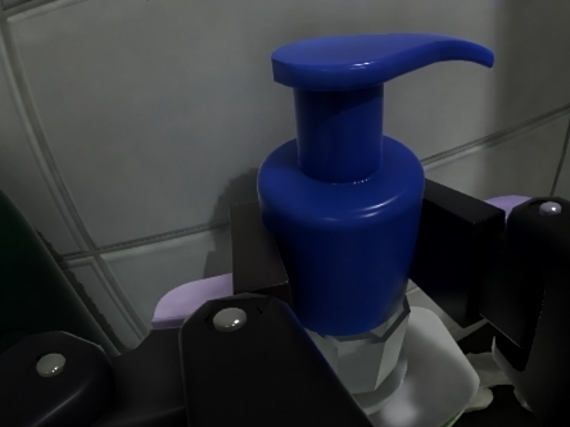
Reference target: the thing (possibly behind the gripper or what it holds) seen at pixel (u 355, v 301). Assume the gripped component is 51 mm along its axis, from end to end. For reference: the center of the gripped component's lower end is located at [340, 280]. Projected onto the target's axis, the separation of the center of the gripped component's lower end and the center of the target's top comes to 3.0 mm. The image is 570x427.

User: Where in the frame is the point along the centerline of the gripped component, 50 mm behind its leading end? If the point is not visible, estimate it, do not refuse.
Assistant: [336, 55]

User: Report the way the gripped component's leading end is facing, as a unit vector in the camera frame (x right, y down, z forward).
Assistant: [0.11, 0.90, 0.43]

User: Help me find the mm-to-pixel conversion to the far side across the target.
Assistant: 3.5

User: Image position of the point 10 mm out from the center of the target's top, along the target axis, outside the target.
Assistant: [356, 272]

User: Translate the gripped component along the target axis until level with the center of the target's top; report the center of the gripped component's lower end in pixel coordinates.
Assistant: [340, 288]

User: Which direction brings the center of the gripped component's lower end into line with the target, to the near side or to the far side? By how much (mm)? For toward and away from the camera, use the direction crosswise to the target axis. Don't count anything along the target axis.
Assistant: Near side, 3.9 mm

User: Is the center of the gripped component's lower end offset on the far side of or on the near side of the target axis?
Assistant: Far side

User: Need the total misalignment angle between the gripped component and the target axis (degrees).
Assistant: 1 degree
